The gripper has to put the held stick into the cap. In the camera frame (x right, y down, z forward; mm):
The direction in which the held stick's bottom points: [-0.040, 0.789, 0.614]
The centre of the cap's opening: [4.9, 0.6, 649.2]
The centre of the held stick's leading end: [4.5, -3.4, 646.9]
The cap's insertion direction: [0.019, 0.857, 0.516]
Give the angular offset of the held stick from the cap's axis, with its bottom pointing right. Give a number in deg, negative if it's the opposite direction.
-3

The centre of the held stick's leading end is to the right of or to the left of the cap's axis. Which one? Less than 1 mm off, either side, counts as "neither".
neither

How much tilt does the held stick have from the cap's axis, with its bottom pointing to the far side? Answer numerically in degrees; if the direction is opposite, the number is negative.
7
